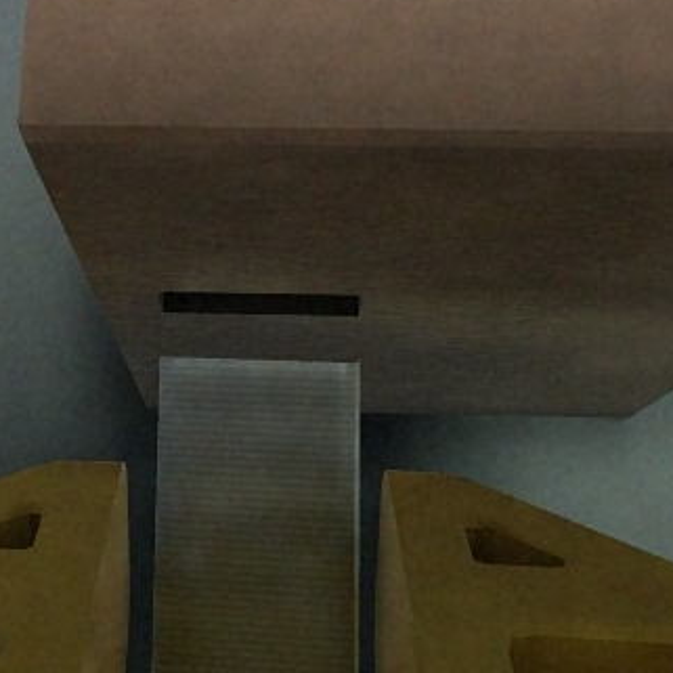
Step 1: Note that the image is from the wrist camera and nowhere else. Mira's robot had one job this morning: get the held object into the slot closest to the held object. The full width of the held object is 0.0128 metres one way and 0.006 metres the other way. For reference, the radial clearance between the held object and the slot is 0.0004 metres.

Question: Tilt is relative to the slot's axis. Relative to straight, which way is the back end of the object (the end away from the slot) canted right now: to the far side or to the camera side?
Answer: Far side
